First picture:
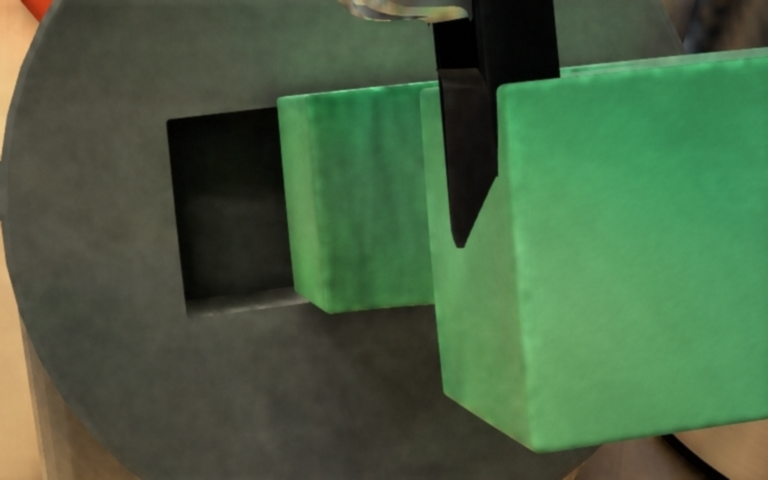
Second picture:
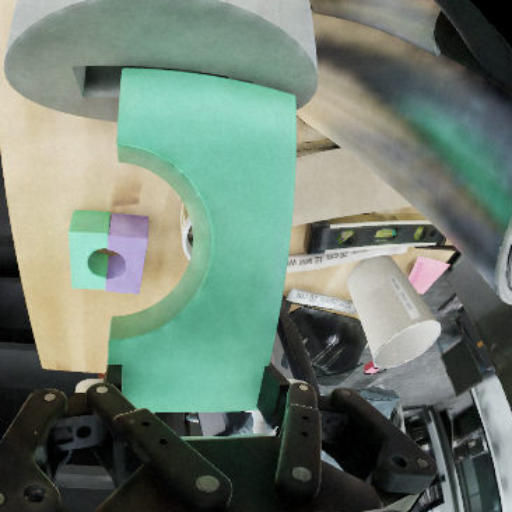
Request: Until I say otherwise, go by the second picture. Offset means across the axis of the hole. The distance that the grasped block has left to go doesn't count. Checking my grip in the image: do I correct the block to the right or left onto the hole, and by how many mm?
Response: Left, 20.2 mm
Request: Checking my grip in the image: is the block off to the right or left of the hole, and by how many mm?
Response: Right, 20.2 mm
